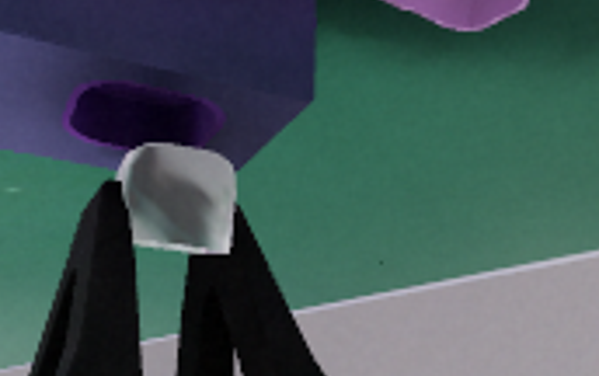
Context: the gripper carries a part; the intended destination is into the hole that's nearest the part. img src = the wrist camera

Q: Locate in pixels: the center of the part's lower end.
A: x=178, y=153
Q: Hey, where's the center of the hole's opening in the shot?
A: x=141, y=121
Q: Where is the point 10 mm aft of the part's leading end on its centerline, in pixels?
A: x=171, y=209
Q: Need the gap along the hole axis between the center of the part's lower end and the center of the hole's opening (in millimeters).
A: 2.4
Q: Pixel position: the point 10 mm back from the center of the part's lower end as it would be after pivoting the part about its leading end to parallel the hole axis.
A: x=174, y=206
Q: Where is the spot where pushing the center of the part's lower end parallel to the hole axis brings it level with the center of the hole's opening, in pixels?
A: x=180, y=141
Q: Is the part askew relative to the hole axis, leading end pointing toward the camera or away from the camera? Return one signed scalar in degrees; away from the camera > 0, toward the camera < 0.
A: -13
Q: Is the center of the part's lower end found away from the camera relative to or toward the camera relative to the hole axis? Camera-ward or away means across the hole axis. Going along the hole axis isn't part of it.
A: away
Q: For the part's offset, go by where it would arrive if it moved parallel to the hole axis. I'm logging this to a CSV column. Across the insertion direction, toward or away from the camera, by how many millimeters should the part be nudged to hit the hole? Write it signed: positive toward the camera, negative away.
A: 6.1
